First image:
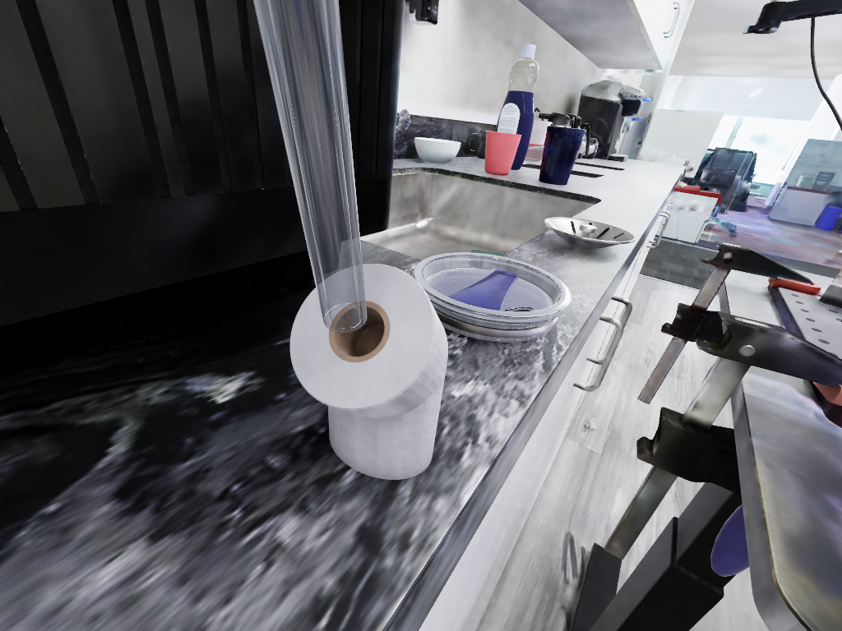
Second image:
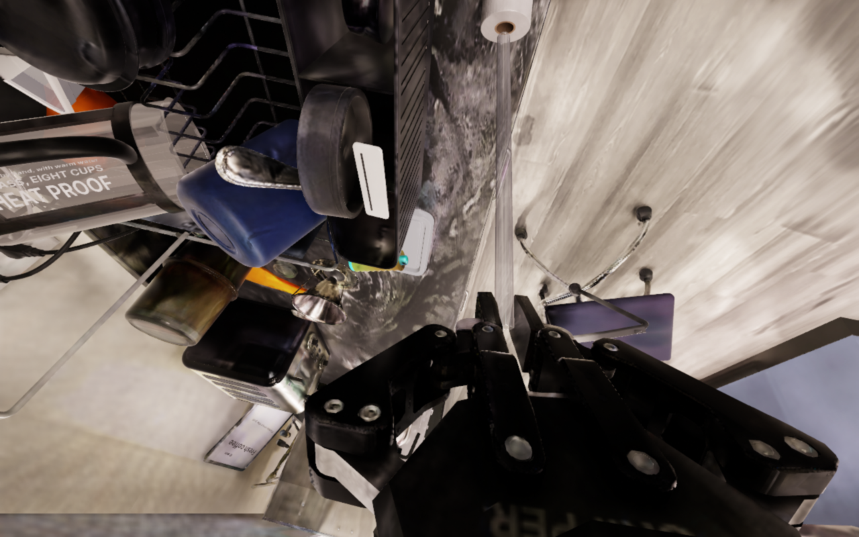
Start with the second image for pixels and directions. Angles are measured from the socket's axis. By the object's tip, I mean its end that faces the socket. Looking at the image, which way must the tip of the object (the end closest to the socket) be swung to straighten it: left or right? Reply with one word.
right

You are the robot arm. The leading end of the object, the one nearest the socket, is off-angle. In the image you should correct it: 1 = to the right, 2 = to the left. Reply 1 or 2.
1

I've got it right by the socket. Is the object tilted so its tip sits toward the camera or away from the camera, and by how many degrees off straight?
Tip away from the camera, 27°

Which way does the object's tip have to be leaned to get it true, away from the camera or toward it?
Toward

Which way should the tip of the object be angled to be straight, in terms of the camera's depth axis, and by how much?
Toward the camera, 27°
